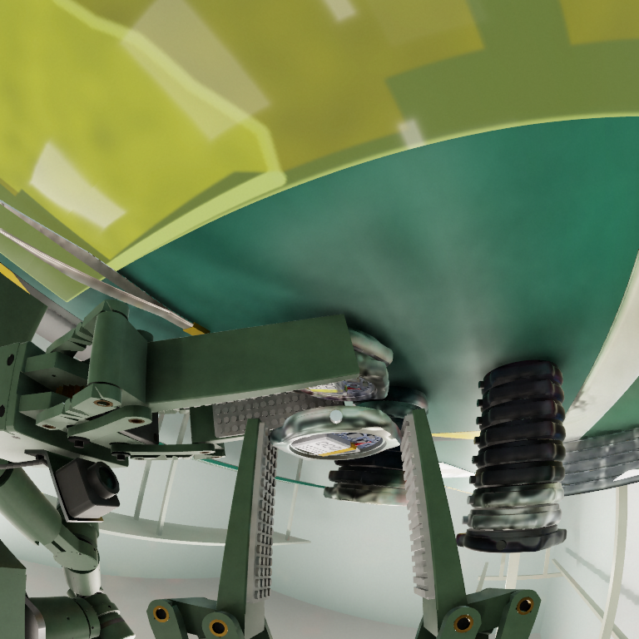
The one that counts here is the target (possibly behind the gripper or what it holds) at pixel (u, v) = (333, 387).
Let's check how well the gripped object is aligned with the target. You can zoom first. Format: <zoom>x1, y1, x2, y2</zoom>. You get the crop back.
<zoom>220, 240, 460, 480</zoom>
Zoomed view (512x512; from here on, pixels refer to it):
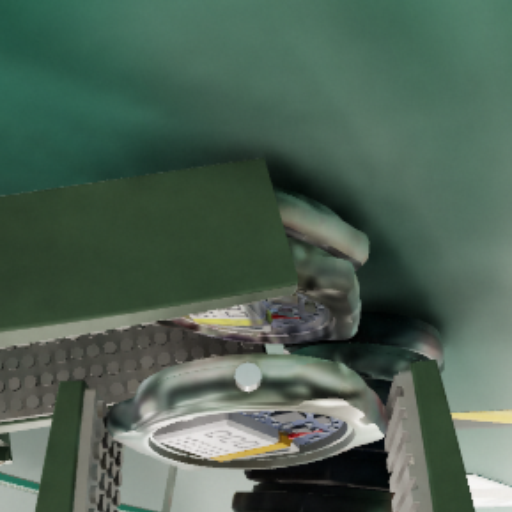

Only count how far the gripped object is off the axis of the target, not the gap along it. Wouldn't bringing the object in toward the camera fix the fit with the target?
No

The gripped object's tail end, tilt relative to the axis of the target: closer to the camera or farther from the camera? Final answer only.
closer

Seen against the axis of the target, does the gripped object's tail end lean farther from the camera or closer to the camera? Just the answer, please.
closer

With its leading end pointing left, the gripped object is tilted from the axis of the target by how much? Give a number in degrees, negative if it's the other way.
9

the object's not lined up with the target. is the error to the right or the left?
to the right

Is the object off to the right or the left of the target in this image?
The right

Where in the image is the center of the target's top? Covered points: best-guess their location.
[242, 315]

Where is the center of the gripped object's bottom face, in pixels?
[250, 395]

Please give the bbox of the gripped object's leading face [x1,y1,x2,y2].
[135, 349, 364, 429]

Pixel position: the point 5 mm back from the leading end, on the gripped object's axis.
[251, 420]

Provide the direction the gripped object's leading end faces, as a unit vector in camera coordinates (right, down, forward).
[-0.01, -0.78, 0.63]

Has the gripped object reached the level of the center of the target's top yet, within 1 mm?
no

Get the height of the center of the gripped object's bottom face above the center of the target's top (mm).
17.3 mm

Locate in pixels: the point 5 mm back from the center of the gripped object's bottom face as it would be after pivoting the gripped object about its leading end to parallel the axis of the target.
[246, 421]
